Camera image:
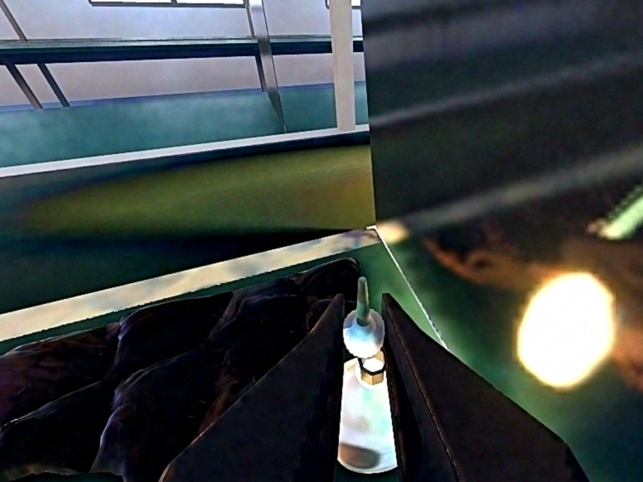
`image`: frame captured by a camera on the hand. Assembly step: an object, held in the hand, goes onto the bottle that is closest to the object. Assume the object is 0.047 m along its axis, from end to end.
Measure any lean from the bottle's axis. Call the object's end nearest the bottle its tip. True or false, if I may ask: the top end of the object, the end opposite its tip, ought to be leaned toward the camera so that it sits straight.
False
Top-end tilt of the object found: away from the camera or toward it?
The top end is tilted 14° toward the camera.
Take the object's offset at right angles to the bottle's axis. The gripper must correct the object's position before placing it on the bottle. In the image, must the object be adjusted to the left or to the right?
To the right
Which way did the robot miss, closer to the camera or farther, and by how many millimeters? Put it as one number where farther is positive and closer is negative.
+7 mm
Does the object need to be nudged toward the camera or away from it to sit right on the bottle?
Toward it
